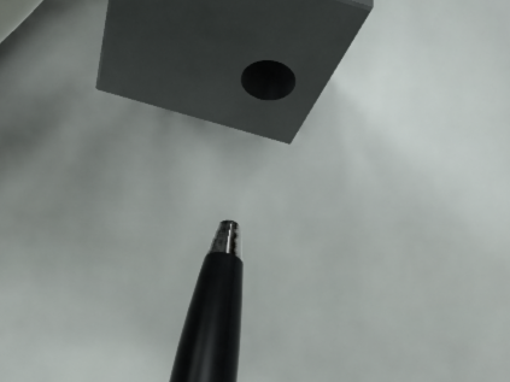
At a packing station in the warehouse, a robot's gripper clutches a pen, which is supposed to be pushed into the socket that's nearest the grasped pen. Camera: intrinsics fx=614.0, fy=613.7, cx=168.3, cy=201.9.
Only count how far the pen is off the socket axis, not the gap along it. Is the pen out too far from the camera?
No
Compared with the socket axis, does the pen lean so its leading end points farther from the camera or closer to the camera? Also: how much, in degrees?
1.4 degrees farther
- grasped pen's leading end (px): x=230, y=224
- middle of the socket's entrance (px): x=268, y=81
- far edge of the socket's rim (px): x=265, y=100
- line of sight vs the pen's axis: 56.0 degrees
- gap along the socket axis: 36.1 mm
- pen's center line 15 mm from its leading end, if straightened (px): x=216, y=313
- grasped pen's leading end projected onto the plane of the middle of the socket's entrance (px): x=255, y=63
